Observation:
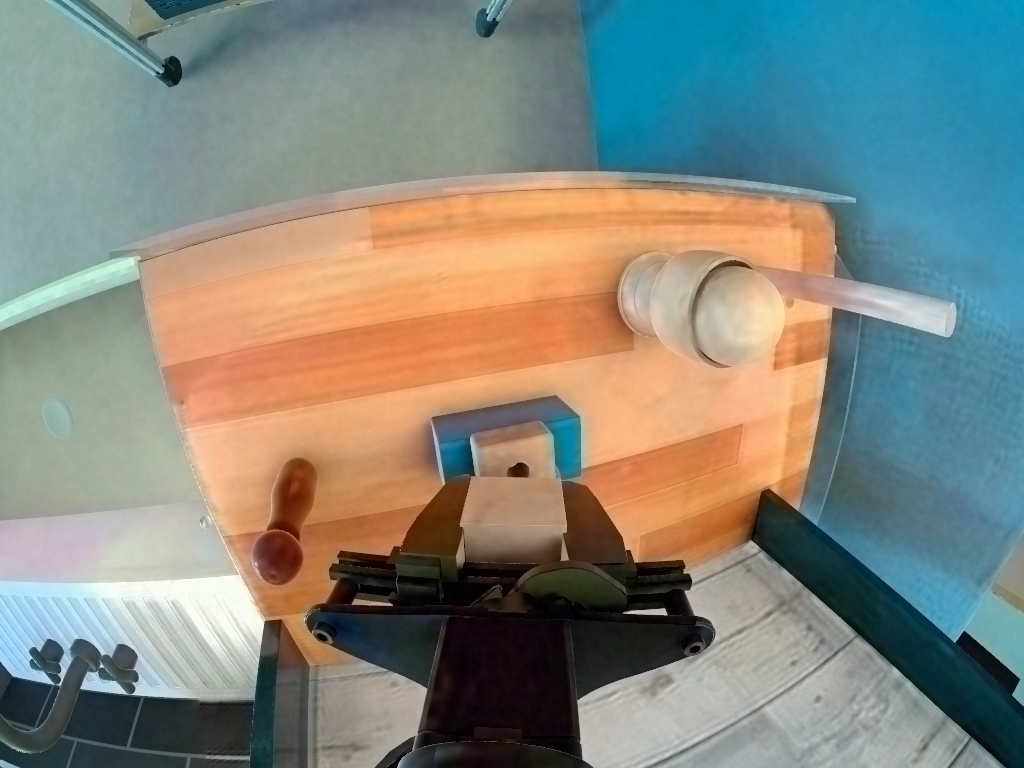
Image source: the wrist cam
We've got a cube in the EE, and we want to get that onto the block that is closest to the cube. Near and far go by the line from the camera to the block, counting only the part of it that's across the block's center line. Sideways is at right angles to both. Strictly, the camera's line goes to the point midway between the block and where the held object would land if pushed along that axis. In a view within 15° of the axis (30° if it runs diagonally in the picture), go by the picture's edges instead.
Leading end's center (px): (515, 513)
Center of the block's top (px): (519, 474)
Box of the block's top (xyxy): [475, 432, 557, 514]
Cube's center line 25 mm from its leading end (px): (513, 557)
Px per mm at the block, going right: 2.6
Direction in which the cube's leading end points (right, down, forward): [0.04, -0.27, 0.96]
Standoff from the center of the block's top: 20.0 mm
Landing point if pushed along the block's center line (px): (500, 485)

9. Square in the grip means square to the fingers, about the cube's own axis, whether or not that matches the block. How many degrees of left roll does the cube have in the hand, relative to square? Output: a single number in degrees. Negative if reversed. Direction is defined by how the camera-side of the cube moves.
0

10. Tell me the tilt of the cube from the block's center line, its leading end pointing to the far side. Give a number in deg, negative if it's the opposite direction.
10

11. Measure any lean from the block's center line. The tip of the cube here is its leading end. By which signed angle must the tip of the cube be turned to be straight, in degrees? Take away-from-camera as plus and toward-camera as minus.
-10°

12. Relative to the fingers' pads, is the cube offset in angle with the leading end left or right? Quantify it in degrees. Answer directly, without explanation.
0°

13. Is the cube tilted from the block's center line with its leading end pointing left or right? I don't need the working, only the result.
Right

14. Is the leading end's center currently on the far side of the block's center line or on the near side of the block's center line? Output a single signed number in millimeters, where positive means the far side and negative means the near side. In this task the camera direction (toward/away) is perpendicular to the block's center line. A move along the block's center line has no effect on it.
0.1

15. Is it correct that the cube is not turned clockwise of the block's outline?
No

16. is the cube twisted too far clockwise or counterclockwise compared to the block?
clockwise

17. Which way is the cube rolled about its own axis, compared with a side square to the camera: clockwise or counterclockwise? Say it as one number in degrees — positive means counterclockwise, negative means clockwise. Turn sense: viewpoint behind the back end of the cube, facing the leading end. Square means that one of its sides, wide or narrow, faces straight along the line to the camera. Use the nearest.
2
